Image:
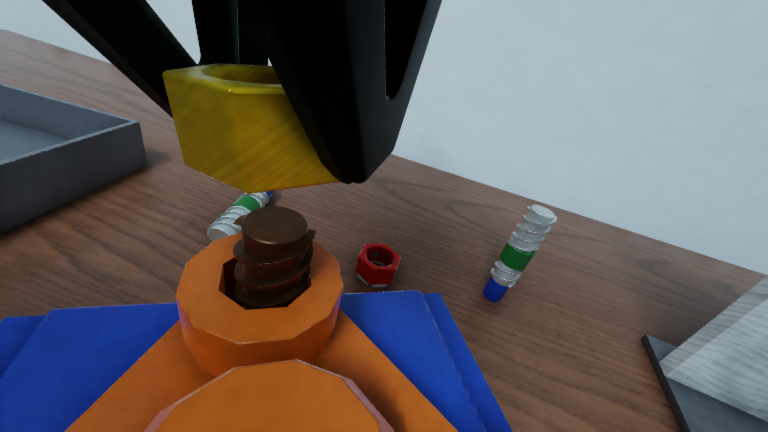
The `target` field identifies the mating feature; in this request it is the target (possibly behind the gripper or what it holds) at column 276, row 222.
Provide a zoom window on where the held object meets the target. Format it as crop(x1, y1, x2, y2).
crop(90, 0, 410, 320)
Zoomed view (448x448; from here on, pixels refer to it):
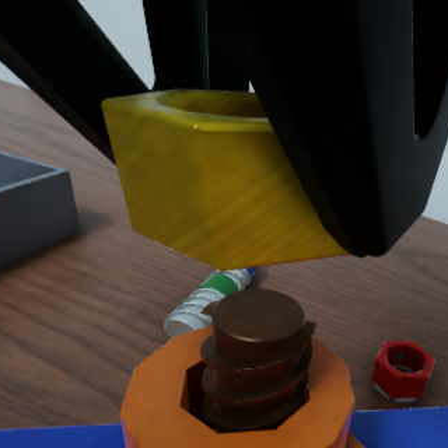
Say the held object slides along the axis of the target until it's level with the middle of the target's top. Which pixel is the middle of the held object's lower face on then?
(261, 330)
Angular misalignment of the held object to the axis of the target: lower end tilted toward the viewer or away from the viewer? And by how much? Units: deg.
5° toward
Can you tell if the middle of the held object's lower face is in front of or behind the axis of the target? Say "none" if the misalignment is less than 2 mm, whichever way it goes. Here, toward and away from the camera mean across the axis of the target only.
In front
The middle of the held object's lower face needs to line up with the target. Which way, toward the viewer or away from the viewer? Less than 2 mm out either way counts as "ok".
Away
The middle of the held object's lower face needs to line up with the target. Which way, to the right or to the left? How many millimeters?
0.4 mm left
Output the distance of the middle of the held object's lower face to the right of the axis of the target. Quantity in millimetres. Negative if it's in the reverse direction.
0.4
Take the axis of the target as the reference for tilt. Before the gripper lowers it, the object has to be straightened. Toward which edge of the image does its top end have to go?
Right
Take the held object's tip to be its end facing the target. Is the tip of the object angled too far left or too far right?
Too far right
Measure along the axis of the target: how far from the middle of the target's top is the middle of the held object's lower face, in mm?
20.4 mm
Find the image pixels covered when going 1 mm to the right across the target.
5.8
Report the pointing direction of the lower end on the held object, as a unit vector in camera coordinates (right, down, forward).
[-0.09, 0.86, 0.50]
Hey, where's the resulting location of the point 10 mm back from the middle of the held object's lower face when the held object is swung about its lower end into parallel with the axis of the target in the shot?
(272, 154)
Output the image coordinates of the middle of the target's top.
(260, 311)
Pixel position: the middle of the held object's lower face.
(268, 222)
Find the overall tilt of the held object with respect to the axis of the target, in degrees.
9
